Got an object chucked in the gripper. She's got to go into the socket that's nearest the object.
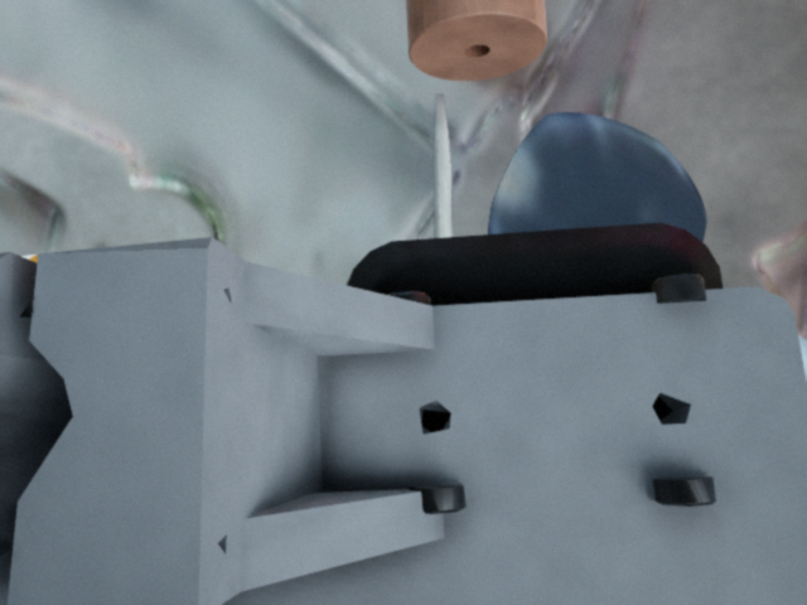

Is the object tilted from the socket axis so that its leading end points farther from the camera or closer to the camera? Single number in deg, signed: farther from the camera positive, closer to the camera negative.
4.3
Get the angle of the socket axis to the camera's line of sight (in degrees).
63.5
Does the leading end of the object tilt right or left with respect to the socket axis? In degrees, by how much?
1.0° right
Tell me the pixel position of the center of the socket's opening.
x=477, y=51
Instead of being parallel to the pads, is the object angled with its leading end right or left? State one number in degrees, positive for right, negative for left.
0.5
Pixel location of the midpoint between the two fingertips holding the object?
x=461, y=557
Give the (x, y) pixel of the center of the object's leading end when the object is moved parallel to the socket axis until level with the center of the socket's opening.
x=438, y=66
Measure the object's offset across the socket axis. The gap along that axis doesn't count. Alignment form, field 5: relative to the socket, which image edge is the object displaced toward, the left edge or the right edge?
Left edge
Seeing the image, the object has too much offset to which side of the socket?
The left
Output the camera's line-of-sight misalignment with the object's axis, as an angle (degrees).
62.5
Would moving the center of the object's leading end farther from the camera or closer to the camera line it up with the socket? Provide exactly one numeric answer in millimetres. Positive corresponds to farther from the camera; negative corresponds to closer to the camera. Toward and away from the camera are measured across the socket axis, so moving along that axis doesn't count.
-8
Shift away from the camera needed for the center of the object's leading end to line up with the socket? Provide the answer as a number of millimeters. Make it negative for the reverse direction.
-8
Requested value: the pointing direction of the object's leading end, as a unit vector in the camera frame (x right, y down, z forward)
[-0.02, -0.99, 0.16]
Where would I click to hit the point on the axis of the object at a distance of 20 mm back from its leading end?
x=441, y=156
